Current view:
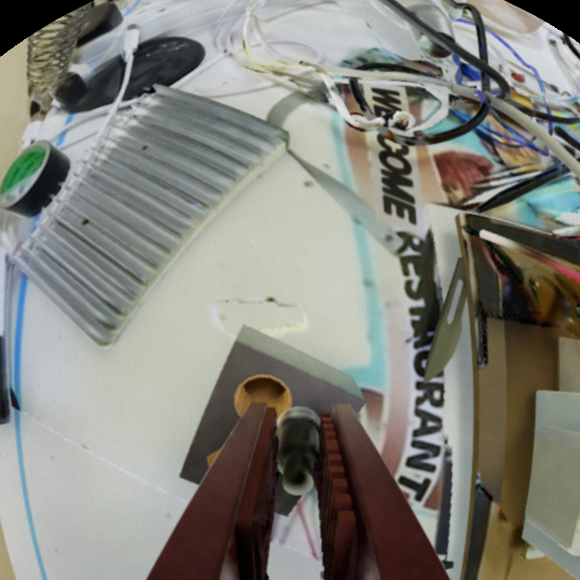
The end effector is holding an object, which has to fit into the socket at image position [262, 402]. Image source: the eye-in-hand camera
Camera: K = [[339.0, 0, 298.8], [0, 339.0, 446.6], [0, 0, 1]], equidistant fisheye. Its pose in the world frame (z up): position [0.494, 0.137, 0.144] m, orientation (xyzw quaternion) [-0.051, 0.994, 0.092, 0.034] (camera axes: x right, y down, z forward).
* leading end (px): (299, 425)
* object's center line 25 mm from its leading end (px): (298, 475)
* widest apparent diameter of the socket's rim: 54 px
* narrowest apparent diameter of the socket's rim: 48 px
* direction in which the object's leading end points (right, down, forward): [0.01, -0.49, 0.87]
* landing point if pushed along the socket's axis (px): (298, 421)
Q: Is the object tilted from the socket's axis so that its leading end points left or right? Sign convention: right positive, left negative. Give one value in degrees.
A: 4
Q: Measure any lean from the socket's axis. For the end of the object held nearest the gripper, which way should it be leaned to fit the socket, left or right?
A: right
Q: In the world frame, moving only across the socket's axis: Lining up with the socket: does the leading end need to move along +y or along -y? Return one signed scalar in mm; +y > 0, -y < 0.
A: -5
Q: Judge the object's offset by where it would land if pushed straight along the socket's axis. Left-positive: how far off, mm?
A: -10 mm
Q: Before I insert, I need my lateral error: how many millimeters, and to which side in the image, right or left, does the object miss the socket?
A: 10 mm, right
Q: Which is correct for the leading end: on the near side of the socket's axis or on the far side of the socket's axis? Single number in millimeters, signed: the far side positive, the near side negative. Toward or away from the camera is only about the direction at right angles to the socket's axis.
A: 6
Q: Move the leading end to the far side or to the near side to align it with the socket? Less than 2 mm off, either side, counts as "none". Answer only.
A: near side
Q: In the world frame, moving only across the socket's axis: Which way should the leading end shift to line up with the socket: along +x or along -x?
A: +x
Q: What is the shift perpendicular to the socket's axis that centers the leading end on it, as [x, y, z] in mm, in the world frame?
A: [10.3, -4.8, 3.7]
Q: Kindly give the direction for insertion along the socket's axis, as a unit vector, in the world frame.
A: [0.16, -0.37, -0.92]
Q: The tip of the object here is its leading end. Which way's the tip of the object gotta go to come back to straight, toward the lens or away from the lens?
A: Toward
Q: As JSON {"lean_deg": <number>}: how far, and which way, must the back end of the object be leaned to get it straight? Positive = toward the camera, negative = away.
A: {"lean_deg": -3}
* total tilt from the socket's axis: 5°
